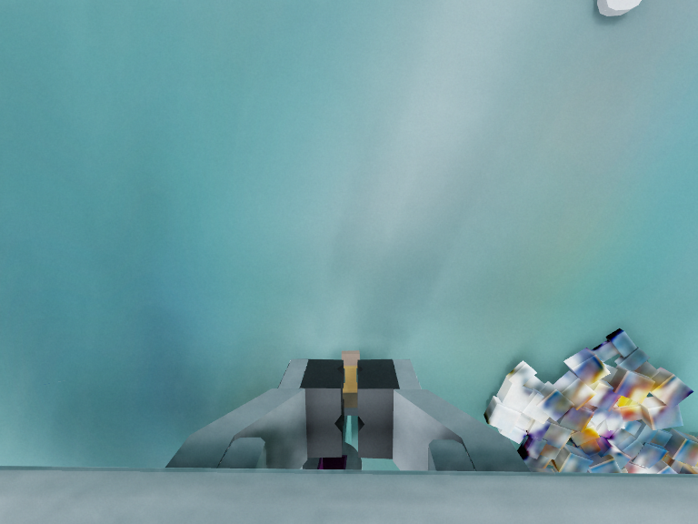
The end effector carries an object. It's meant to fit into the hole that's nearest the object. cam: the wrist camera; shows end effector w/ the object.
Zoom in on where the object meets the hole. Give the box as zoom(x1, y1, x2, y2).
zoom(270, 354, 440, 524)
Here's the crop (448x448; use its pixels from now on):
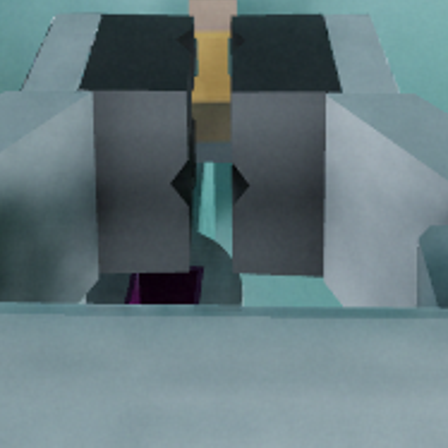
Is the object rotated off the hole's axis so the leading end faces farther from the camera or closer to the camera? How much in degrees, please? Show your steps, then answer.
If it were straight, the object would be seen about 49° from end-on
It's seen about 54° from end-on
Its rear end leans 54 - 49 = 5° farther from the camera, so its leading end points closer to the camera
=> Closer, 5°
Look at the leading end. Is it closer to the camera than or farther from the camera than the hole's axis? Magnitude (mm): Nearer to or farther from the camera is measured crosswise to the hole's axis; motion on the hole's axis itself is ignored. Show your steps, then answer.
Leading end at (214, 149), hole at (164, 290)
Gap along the axis ≈ 11.5 mm
Pushed straight in, it lands at (215, 236)
Its miss has a component of 51.4 px farther from the camera
Scale that way ≈ 8.04 px/mm
Offset = 51.4 / 8.04 = 6.4 mm
=> Farther, 6.4 mm
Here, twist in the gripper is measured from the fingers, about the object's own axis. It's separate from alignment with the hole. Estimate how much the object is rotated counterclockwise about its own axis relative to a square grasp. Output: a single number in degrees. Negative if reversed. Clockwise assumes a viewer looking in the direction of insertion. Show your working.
Across its leading end, its midline runs from (190, 149) to (238, 148)
Square in the fingers, that would run from (190, 149) to (238, 149)
So it's rolled about 2° counterclockwise
=> 2
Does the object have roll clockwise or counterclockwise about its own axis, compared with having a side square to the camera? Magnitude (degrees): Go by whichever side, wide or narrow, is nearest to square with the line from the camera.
0°
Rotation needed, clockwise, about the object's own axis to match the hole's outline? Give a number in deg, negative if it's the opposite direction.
6
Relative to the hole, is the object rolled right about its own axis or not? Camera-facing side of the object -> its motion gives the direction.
Yes
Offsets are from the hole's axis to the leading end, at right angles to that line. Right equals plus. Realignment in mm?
-5.6 mm
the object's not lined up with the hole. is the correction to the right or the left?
to the left
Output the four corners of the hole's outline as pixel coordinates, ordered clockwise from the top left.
(138, 265), (198, 270), (191, 317), (128, 312)
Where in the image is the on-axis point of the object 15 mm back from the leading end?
(212, 18)
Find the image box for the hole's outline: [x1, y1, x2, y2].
[128, 265, 198, 317]
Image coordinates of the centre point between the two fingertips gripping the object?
(214, 68)
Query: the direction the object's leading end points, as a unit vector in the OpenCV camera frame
[0.01, 0.99, 0.17]
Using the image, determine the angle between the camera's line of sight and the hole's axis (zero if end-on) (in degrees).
42°
